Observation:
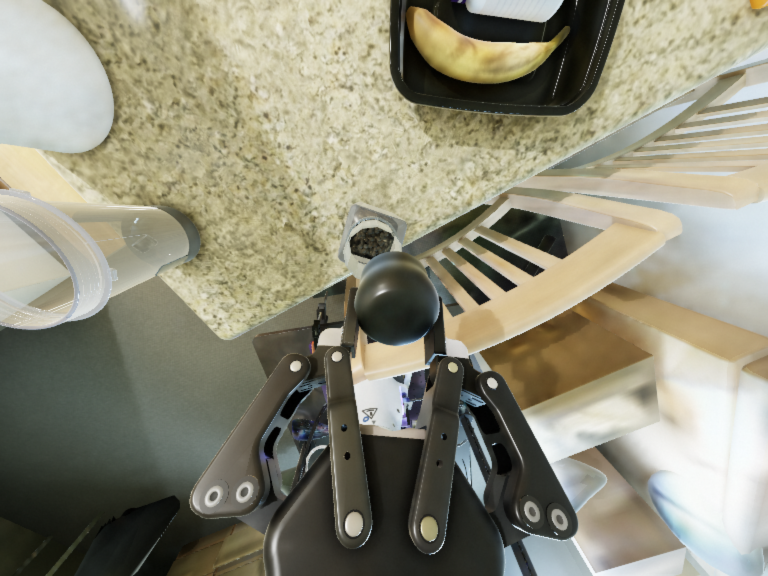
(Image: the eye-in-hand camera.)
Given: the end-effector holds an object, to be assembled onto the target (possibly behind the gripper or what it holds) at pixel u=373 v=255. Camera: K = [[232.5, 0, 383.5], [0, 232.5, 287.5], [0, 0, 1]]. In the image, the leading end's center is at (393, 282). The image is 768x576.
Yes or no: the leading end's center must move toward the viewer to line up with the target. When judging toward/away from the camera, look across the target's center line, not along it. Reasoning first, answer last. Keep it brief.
Leading end at (393, 282), target at (373, 255)
Gap along the axis ≈ 7.2 mm
Pushed straight on, it lands at (392, 279)
Its miss has a component of 27.8 px away from the viewer
Scale that way ≈ 1.38 px/mm
Offset = 27.8 / 1.38 = 20.1 mm
So: yes
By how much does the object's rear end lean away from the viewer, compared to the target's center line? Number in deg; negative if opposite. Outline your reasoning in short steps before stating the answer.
If it were straight, the object would be seen about 21° from end-on
It's seen about 30° from end-on
Its rear end leans 30 - 21 = 9° away from the viewer, so its leading end points toward the viewer
So: 9
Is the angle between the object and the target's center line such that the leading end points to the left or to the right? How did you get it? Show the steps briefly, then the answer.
Leading end at (393, 282)
30 mm back along its center line: (396, 308)
If it were straight, that would be at (399, 301)
The difference has a component of 3.9 px to the left
At about 1.76 px/mm, that's 3.9 / 1.76 = 2.2 mm
Its rear end leans asin(2.2 / 30) = 4° that way, so its leading end points to the right
So: right
